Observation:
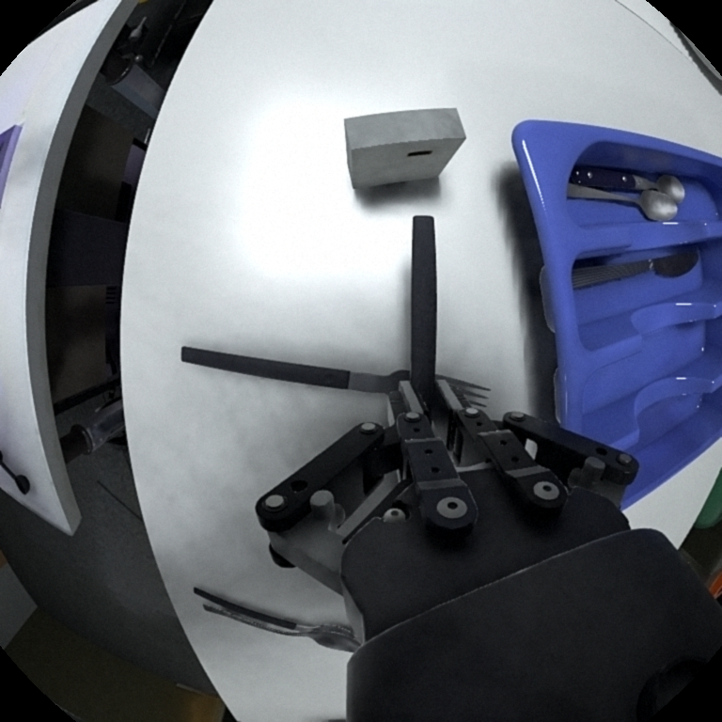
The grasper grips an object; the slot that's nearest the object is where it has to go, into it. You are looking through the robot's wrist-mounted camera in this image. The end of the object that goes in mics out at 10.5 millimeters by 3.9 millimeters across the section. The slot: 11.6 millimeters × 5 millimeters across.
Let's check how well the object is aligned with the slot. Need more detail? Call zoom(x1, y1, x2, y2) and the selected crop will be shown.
zoom(280, 90, 470, 280)
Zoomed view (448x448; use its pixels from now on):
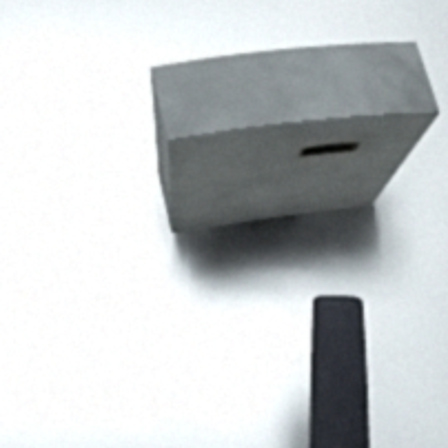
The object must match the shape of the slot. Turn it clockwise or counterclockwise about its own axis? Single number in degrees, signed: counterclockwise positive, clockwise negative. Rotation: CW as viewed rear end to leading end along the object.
0.1
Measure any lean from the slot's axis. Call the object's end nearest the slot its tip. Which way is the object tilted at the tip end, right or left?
Right
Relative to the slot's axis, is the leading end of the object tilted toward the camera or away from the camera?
Toward
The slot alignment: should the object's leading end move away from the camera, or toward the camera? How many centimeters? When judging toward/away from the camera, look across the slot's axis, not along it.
Away, 0.53 cm
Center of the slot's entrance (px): (329, 148)
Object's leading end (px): (337, 295)
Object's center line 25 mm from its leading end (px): (339, 422)
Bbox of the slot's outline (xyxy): [300, 142, 358, 156]
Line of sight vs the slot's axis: 67.5°
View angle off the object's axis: 86.0°
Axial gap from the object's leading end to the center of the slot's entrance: 3.28 cm
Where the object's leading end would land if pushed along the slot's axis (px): (299, 145)
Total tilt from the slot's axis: 13.5°
